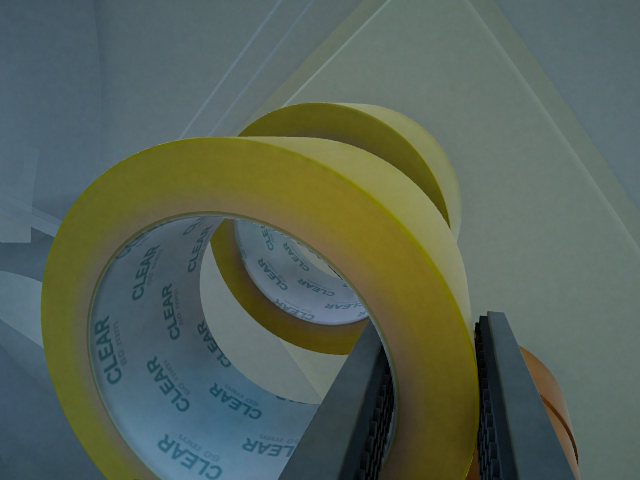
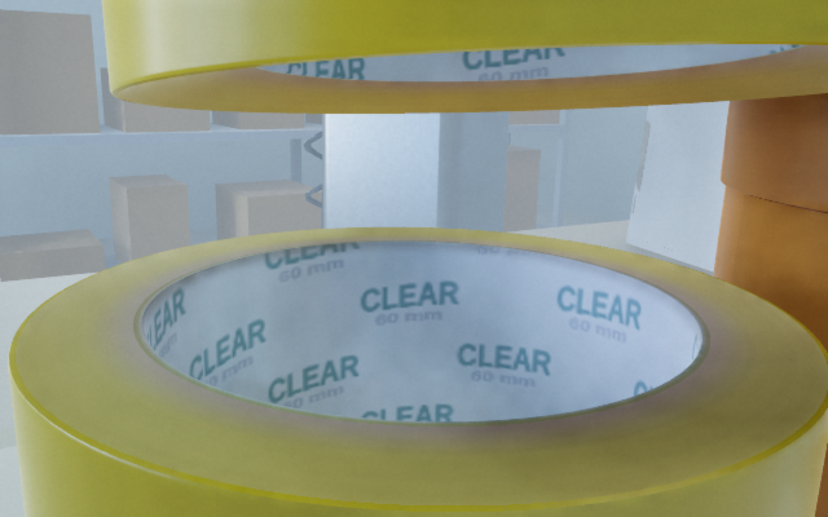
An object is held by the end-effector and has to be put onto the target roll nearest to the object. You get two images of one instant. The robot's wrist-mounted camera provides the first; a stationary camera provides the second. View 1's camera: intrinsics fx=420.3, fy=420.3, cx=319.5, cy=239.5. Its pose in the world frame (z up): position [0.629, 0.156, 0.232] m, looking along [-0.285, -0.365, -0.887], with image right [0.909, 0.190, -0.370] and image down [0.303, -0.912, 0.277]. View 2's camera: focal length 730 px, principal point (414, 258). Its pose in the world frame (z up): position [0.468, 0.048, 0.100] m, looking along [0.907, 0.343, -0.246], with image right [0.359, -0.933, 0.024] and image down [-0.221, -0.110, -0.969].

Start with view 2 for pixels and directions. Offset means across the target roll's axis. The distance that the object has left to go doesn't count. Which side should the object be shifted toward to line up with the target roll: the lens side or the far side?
the lens side
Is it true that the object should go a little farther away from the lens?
No
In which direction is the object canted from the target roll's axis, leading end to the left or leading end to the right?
right
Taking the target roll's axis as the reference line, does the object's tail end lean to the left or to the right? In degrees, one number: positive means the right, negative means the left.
-3
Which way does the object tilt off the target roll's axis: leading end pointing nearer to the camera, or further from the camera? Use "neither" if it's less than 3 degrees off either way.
nearer
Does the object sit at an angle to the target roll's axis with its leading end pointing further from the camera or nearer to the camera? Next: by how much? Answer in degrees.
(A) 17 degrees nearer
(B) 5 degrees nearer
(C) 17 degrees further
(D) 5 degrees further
B
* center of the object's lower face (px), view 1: (304, 296)
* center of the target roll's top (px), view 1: (315, 239)
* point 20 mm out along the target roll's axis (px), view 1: (297, 252)
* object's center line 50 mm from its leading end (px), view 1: (245, 361)
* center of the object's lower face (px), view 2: (516, 96)
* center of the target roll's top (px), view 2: (421, 300)
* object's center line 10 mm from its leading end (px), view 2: (515, 30)
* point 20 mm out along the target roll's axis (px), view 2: (425, 176)
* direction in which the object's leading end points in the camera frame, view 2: [0.02, 0.99, 0.15]
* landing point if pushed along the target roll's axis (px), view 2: (504, 290)
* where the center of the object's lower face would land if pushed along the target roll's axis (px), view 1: (333, 268)
